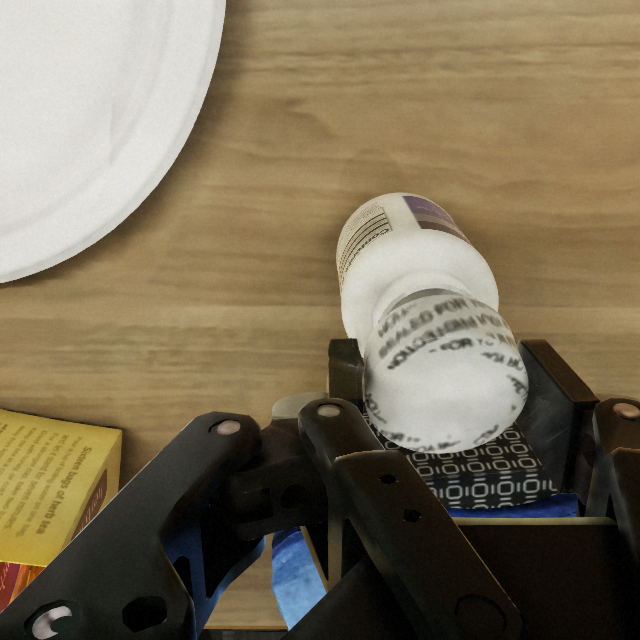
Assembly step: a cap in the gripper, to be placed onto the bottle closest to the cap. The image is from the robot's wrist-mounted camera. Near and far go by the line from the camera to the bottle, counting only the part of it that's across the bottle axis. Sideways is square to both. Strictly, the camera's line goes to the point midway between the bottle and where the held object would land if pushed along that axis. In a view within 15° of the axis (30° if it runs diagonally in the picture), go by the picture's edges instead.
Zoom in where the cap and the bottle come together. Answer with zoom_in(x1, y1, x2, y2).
zoom_in(320, 270, 580, 530)
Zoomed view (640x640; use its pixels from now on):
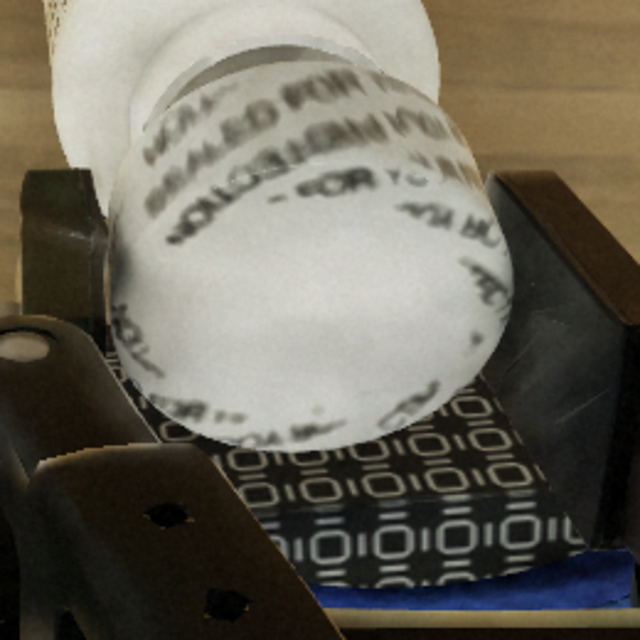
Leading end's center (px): (290,202)
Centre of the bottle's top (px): (276,168)
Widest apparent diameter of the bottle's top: 289 px
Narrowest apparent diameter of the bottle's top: 258 px
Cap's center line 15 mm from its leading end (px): (313,305)
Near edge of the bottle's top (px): (227,43)
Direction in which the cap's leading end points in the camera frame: [-0.01, -0.62, 0.79]
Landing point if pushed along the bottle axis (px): (277,171)
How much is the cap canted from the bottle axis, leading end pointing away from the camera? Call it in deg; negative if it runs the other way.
-14.8
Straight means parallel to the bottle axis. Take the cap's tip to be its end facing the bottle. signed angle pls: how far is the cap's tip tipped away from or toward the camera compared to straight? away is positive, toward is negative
-14.8°
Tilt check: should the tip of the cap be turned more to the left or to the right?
left
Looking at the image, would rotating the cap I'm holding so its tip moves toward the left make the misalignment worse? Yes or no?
No
